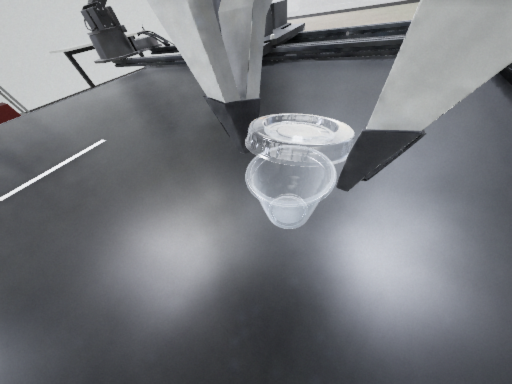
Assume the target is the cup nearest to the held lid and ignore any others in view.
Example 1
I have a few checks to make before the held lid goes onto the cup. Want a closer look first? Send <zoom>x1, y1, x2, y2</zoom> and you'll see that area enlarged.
<zoom>220, 50, 400, 230</zoom>
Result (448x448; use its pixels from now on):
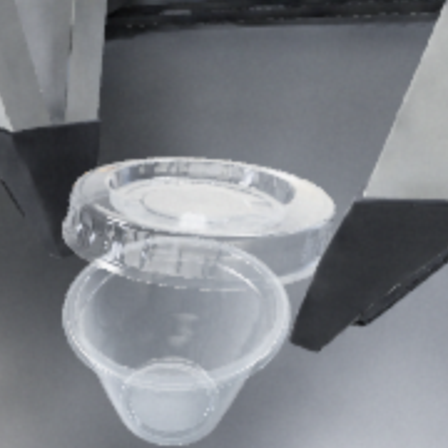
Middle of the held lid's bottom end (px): x=190, y=228
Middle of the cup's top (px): x=171, y=298
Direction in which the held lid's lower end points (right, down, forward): [-0.01, 0.79, 0.62]
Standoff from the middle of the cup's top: 11.5 mm
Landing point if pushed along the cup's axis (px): x=187, y=277
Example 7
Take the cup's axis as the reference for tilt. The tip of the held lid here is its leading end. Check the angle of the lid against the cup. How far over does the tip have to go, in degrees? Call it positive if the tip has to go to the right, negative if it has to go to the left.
+6°
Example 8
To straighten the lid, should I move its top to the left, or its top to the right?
Top to the left
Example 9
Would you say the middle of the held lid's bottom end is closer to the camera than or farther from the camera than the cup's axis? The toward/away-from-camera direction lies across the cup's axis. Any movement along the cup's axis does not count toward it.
Farther
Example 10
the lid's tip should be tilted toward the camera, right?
no
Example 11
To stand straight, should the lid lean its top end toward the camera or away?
toward
